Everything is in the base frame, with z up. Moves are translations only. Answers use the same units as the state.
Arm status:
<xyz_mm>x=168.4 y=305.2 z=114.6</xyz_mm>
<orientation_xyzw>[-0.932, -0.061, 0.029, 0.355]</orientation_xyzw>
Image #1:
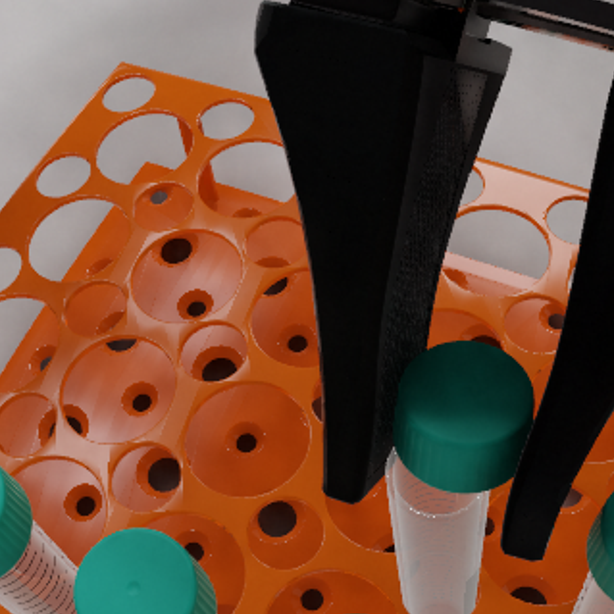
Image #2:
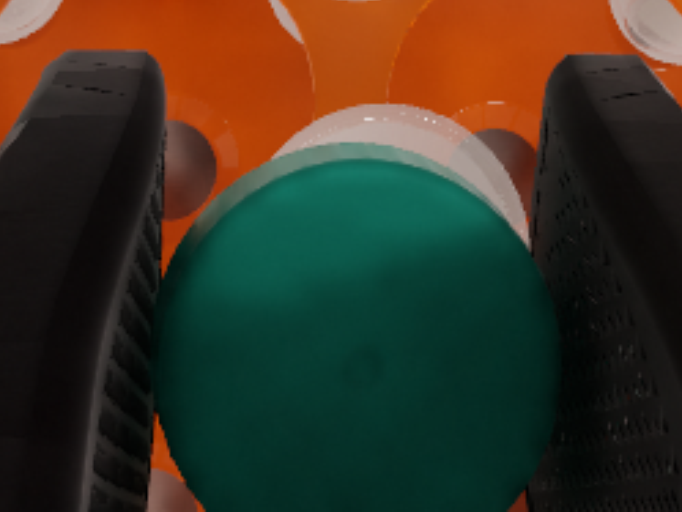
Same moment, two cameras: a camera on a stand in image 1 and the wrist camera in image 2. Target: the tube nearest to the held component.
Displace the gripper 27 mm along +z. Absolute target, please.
x=168.4 y=305.2 z=141.6
